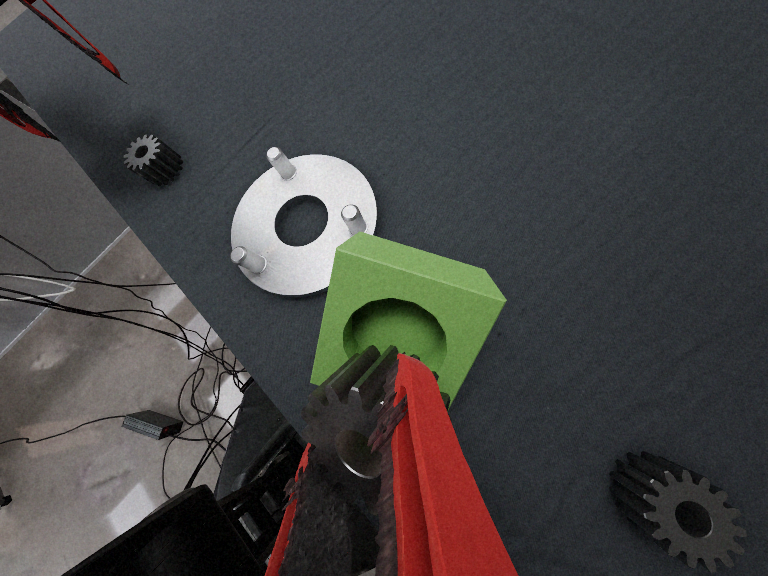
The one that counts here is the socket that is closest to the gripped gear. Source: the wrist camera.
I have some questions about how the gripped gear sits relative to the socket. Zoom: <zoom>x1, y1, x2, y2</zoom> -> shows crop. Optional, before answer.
<zoom>290, 250, 610, 570</zoom>
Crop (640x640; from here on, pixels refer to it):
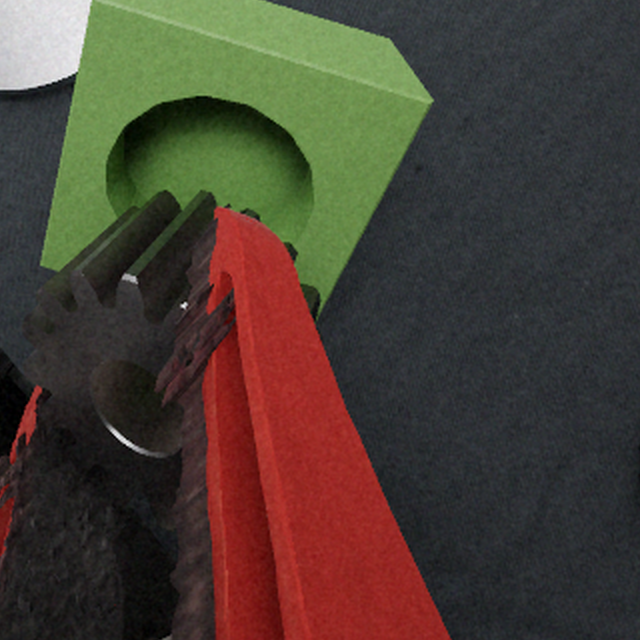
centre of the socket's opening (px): [206, 191]
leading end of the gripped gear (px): [207, 294]
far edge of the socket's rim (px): [193, 271]
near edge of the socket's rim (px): [222, 97]
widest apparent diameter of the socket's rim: 212 px
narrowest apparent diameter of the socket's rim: 174 px
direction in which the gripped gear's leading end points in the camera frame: [0.43, -0.24, 0.87]
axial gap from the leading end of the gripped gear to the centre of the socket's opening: 23.9 mm
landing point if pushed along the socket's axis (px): [219, 213]
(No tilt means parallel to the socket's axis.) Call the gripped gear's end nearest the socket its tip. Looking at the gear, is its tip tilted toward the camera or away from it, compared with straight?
away
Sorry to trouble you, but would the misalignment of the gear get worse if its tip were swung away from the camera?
Yes
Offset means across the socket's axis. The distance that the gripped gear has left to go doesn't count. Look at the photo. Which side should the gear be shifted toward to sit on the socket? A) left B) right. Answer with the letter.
A
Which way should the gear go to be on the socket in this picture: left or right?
left
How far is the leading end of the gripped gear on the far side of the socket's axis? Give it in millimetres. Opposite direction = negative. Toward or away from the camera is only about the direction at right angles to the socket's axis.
5.0
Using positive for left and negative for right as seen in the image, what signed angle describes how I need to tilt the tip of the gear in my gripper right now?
17°
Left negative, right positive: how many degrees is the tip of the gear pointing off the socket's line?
17°
